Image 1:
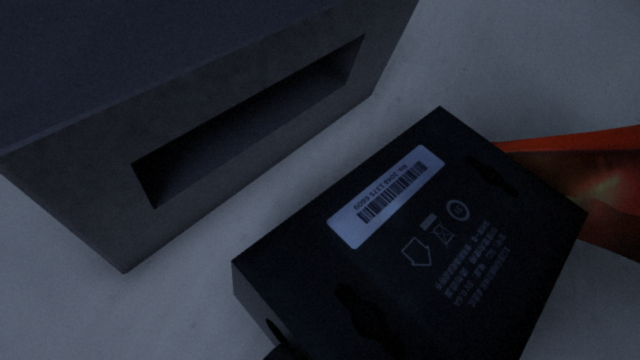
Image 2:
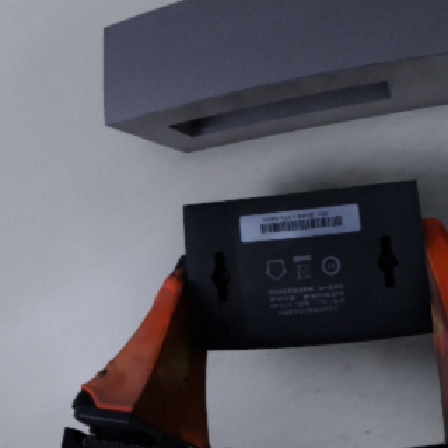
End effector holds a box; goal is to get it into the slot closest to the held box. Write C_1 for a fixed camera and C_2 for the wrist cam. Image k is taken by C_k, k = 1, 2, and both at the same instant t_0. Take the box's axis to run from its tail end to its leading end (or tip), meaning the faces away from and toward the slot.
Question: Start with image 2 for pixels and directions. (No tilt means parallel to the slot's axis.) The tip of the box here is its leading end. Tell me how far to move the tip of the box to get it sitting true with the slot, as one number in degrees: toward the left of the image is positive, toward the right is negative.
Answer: 4°
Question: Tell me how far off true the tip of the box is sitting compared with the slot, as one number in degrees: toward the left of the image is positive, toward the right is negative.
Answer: -4°
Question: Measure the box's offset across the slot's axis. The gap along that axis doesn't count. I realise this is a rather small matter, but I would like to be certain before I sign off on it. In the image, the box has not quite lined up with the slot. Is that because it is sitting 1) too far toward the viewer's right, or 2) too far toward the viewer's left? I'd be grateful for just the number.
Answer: 1
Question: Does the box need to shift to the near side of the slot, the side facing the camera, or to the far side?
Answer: near
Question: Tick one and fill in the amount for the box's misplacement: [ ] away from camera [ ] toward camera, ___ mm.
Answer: Away from camera, 2.7 mm
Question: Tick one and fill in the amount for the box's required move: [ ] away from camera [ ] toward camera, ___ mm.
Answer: Toward camera, 2.7 mm
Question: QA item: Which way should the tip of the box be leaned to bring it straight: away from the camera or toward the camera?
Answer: The tip should be leaned 5° toward the camera.
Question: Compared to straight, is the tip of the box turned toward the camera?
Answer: No
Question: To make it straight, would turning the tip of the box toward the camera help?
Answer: Yes
